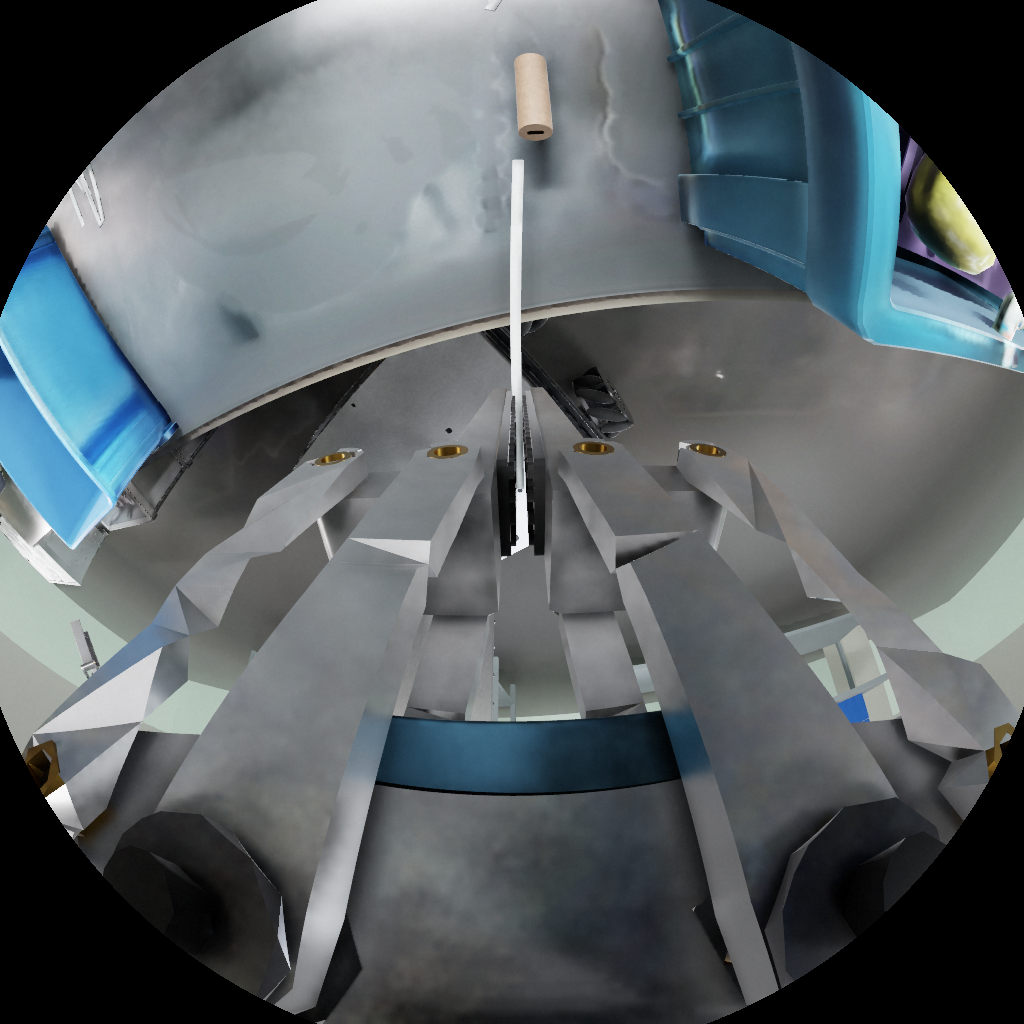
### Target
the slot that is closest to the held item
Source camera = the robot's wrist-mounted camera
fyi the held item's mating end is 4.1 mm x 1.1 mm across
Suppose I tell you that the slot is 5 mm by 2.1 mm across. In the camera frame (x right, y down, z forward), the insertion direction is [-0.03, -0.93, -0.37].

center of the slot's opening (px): (535, 132)
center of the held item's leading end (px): (518, 160)
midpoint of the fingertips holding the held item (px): (519, 419)
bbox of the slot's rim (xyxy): [527, 130, 544, 134]
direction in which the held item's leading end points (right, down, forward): [-0.01, -0.79, -0.61]
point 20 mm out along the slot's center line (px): (538, 183)
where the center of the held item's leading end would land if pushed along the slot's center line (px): (517, 140)
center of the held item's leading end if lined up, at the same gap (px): (536, 152)
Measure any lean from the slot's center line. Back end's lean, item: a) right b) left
b
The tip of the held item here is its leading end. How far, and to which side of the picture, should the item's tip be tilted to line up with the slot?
2° to the left
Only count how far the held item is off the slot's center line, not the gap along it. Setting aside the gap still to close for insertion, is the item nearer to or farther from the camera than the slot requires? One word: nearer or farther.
farther
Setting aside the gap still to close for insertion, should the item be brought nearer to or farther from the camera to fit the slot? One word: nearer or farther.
nearer
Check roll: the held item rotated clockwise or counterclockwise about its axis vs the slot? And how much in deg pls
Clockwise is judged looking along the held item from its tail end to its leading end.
Unclear from this view: probably between 9 deg clockwise and 26 deg counterclockwise. I'd look again from closer, or from another side.
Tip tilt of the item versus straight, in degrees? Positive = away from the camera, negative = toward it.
-16°
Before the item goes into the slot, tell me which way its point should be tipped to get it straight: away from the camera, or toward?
Away
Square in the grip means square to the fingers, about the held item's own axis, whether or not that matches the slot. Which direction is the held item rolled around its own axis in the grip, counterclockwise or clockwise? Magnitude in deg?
Can't tell exactly from this view: somewhere between 25 deg clockwise and 10 deg counterclockwise. I'd look again from closer, or from another side.
